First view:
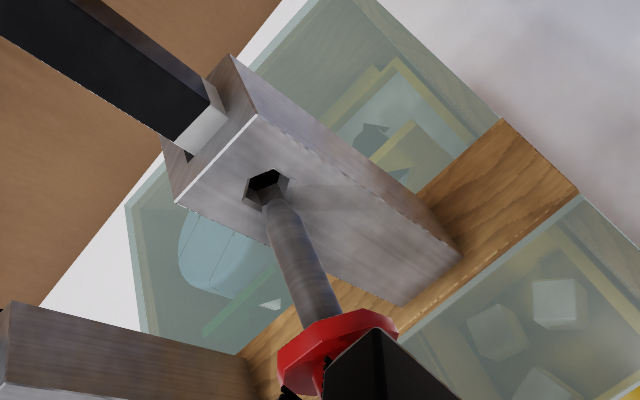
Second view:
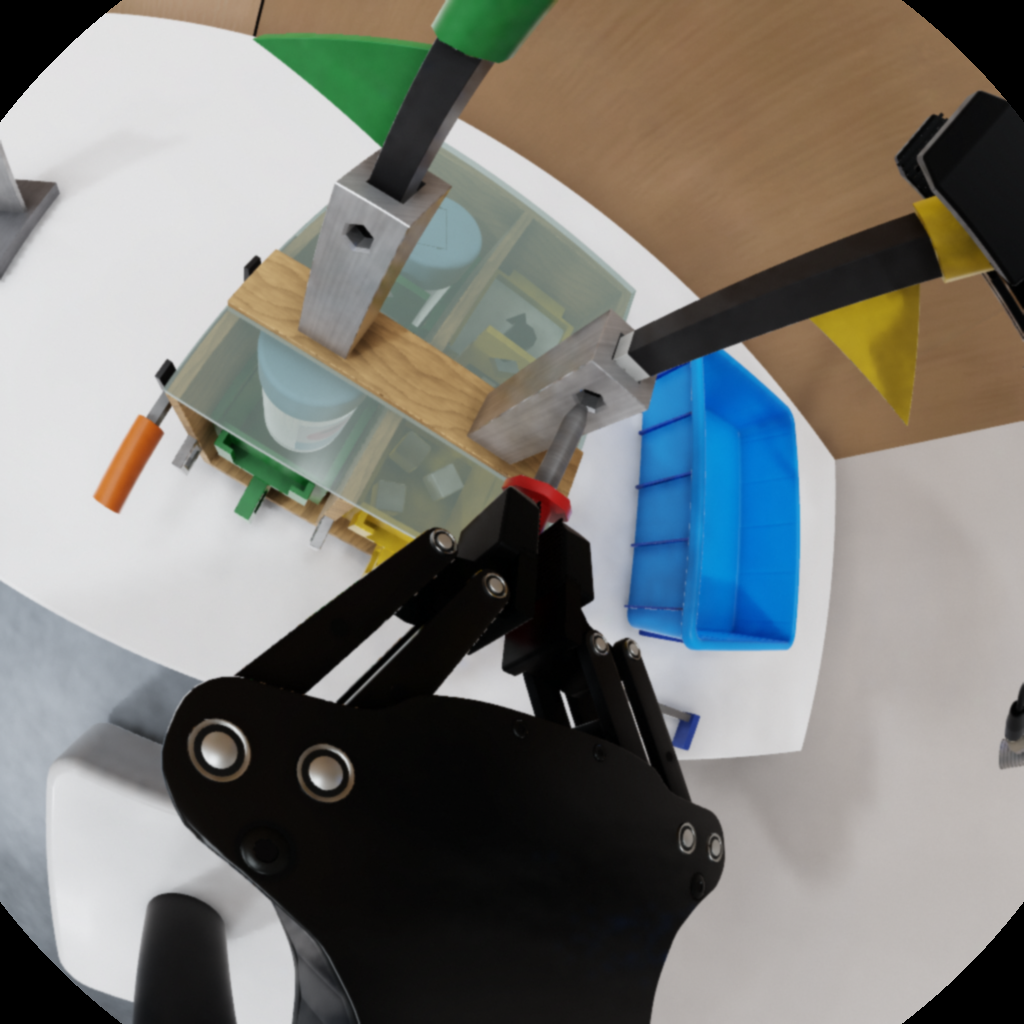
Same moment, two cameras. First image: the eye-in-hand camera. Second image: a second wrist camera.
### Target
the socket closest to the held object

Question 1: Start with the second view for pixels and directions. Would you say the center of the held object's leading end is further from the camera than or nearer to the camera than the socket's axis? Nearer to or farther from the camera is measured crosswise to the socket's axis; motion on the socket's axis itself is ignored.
Further
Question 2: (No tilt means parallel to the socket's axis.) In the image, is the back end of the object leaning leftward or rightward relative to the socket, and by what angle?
Leftward, 4°
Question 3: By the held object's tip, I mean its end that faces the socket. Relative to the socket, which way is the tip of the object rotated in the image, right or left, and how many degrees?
Right, 4 degrees
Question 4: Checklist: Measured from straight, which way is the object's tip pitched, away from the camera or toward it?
The tip is pitched 2° toward the camera.
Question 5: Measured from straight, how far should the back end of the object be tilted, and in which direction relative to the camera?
2°, toward the camera
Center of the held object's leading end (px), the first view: (275, 204)
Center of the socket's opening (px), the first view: (268, 190)
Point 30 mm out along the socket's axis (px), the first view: (332, 338)
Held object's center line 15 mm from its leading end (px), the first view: (304, 274)
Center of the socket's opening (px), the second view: (589, 401)
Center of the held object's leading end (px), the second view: (582, 406)
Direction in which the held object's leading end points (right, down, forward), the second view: [0.43, -0.85, 0.30]
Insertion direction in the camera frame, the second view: [0.36, -0.87, 0.33]
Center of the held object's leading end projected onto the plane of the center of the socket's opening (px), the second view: (584, 401)
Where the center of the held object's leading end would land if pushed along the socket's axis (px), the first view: (271, 196)
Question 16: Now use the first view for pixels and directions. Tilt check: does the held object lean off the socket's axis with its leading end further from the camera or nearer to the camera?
Nearer
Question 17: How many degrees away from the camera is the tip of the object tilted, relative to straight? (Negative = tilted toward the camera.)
-5°
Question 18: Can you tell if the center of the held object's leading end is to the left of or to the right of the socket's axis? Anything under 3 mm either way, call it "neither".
neither
